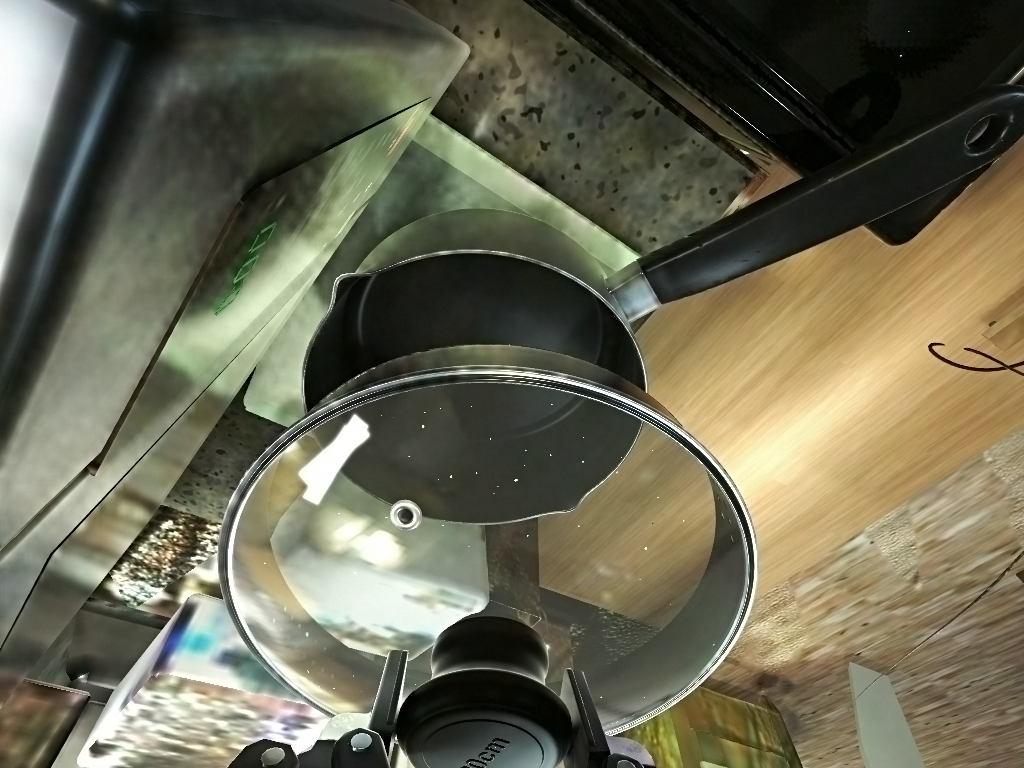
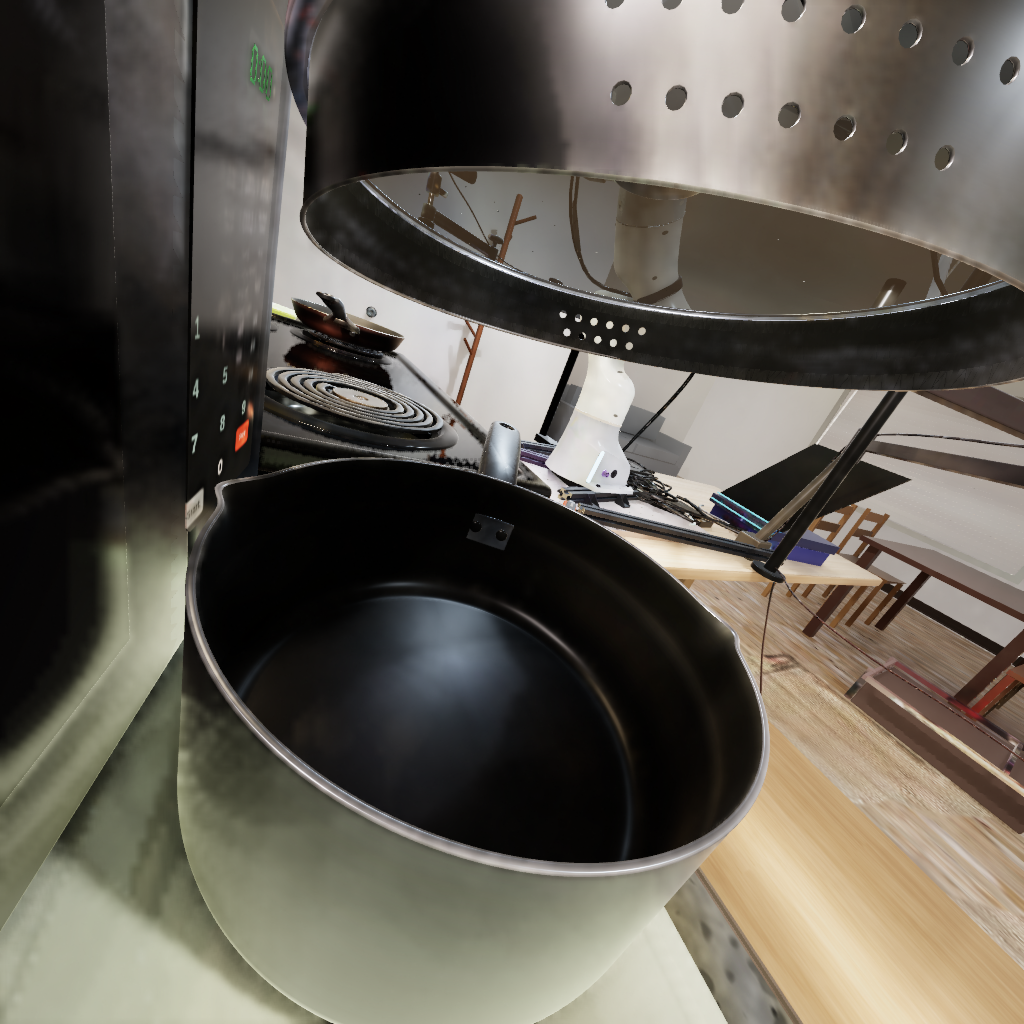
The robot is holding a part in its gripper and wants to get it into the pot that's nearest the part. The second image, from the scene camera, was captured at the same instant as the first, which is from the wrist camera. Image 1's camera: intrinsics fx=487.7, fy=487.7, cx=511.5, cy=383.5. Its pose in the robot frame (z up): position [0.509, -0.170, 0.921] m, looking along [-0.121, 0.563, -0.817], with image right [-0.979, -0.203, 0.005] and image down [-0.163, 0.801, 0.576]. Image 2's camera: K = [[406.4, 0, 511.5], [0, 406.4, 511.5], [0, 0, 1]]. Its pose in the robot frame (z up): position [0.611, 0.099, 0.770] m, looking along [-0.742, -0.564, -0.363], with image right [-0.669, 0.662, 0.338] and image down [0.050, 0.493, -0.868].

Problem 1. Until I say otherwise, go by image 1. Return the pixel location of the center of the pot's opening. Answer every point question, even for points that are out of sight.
[478, 413]

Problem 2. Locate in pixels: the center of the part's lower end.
[493, 549]

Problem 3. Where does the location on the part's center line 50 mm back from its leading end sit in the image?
[489, 654]

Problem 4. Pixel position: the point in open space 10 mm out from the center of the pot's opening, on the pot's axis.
[477, 424]

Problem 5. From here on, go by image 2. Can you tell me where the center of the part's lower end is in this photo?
[621, 331]

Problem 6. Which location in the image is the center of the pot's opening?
[508, 565]

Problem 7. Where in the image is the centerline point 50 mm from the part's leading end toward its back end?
[668, 160]

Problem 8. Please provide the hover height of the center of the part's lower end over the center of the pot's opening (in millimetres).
96 mm

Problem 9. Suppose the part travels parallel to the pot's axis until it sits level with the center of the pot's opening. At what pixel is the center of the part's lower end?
[524, 559]

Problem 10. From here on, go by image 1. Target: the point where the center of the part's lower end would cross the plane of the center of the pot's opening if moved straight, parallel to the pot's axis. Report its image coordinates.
[497, 414]

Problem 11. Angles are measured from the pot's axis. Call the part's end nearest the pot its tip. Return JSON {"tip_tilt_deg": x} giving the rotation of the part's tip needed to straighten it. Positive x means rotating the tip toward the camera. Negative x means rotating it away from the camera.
{"tip_tilt_deg": 9}

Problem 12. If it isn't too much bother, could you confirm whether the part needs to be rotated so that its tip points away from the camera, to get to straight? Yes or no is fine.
No

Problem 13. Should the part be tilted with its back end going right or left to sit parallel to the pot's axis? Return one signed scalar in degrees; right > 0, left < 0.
1

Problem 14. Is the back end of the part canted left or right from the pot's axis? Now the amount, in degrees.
left, 1°

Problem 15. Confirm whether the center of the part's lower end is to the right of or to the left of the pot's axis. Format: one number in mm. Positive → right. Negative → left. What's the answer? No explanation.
12

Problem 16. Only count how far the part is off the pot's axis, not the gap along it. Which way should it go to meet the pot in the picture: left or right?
Left
